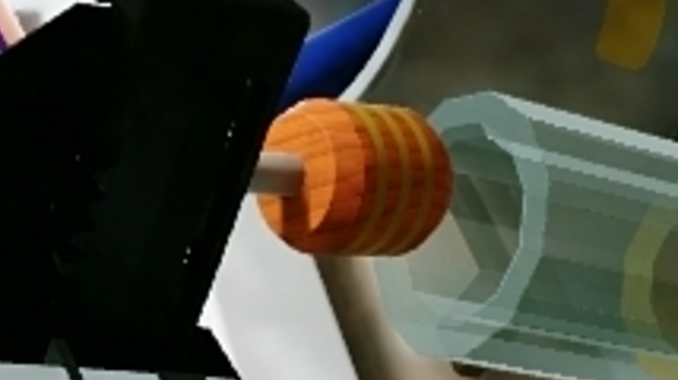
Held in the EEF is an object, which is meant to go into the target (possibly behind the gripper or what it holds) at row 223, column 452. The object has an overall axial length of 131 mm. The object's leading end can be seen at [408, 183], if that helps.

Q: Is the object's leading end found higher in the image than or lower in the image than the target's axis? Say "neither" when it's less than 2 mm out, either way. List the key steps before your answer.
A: Leading end at [408, 183], target at [452, 223]
Gap along the axis ≈ 6.5 mm
Pushed straight in, it lands at [438, 190]
Its miss has a component of 29.5 px up in the image
Scale that way ≈ 5.71 px/mm
Offset = 29.5 / 5.71 = 5.2 mm
So: higher
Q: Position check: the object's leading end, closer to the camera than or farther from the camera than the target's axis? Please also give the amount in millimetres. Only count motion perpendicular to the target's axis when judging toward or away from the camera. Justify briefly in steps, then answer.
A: Leading end at [408, 183], target at [452, 223]
Gap along the axis ≈ 6.5 mm
Pushed straight in, it lands at [438, 190]
Its miss has a component of 21.1 px farther from the camera
Scale that way ≈ 3.51 px/mm
Offset = 21.1 / 3.51 = 6.0 mm
So: 6.0 mm farther
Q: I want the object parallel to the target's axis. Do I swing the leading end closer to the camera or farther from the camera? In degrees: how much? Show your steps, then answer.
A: If it were straight, the object would be seen about 55° from end-on
It's seen about 46° from end-on
Its rear end leans 55 - 46 = 9° closer to the camera, so its leading end points farther from the camera
So: 9° closer
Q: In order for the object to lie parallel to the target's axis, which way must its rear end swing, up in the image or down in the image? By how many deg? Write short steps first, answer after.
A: Leading end at [408, 183]
30 mm back along its center line: [272, 174]
If it were straight, that would be at [260, 148]
The difference has a component of 22.6 px down in the image
At about 6.07 px/mm, that's 22.6 / 6.07 = 3.7 mm
Its rear end leans asin(3.7 / 30) = 7° that way, so its leading end points up in the image
So: 7° up
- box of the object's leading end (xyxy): [364, 118, 457, 248]
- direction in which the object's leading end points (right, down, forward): [0.86, 0.06, 0.51]
